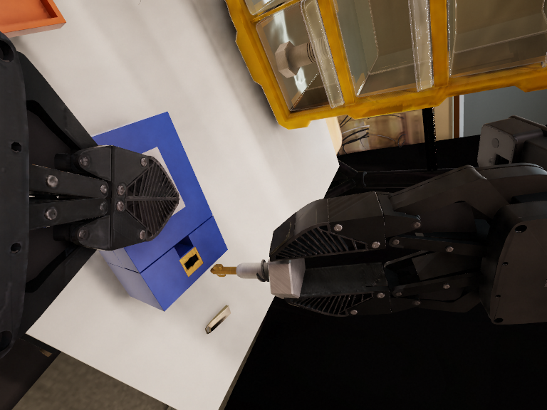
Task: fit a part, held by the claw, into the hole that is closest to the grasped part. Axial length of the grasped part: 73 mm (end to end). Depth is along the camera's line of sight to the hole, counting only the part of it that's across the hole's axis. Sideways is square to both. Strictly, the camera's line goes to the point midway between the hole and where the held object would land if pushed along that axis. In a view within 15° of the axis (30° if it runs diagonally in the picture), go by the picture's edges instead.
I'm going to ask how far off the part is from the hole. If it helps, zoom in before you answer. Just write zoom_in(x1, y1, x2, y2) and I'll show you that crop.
zoom_in(180, 210, 280, 310)
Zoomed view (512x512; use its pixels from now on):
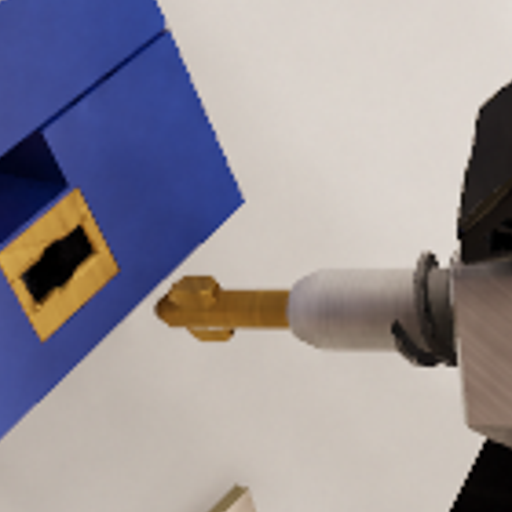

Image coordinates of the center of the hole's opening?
[60, 263]

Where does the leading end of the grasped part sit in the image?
[158, 308]

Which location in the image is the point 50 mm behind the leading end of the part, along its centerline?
[455, 309]

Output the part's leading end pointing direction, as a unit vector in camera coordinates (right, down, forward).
[-0.93, 0.08, 0.36]

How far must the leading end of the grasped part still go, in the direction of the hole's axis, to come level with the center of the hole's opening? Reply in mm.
18.0 mm

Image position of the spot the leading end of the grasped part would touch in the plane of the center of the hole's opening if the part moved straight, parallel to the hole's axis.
[84, 290]

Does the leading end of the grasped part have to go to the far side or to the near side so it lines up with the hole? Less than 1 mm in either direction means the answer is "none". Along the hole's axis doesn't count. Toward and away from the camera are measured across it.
Near side

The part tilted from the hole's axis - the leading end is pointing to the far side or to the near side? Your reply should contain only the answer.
Near side

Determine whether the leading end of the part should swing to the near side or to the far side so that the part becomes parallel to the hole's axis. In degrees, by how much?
Far side, 11°

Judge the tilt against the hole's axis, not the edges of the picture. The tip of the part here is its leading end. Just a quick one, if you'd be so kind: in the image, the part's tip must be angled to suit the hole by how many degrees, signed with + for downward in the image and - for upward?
-11°

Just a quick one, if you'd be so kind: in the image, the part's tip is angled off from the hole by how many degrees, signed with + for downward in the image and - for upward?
+11°

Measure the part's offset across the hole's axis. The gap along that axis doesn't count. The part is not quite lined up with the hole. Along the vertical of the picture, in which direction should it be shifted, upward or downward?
Upward

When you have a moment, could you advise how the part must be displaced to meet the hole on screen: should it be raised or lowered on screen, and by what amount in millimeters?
Raised, 3.1 mm
